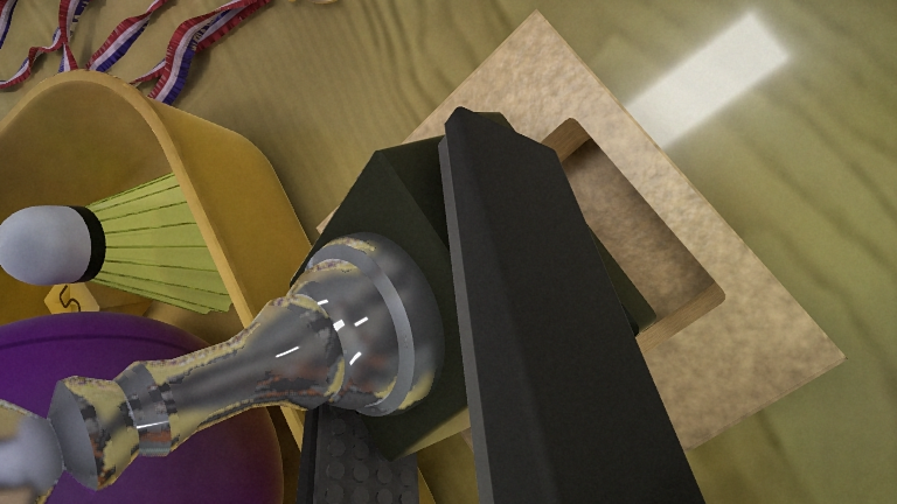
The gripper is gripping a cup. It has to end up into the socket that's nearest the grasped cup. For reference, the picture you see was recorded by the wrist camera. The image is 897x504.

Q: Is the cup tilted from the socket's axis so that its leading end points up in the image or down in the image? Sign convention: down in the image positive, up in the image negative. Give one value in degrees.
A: -9
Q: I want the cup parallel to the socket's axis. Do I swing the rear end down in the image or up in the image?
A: Up
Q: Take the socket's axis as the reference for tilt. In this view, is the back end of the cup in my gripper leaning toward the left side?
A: Yes
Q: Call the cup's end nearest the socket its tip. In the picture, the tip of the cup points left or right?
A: right
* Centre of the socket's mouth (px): (561, 268)
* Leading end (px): (500, 273)
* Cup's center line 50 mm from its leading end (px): (305, 346)
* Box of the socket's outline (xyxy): [424, 114, 729, 416]
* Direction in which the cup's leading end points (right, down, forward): [0.66, -0.19, 0.73]
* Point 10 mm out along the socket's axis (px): (553, 272)
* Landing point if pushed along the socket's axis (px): (518, 268)
